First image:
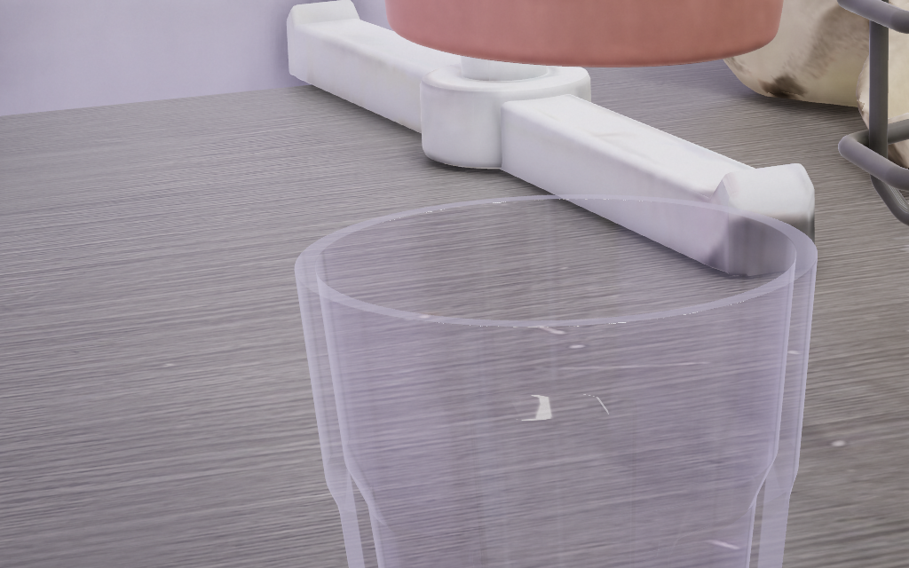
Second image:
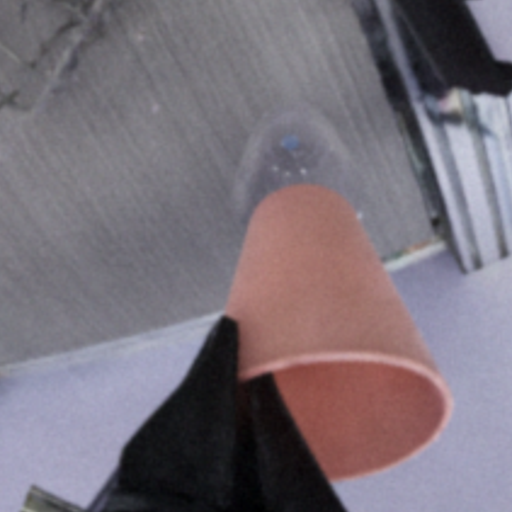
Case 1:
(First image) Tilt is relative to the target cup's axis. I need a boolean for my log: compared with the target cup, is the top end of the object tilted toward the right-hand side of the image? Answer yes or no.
yes

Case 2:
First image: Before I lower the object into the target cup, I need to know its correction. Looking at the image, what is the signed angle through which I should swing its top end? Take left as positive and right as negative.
3°

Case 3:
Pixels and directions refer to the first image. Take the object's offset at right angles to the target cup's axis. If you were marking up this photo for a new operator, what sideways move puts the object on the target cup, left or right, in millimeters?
Left, 5.2 mm

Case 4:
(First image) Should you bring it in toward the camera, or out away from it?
Out away from it

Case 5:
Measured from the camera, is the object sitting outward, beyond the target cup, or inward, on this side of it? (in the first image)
Inward

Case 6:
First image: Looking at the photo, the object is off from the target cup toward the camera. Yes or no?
Yes
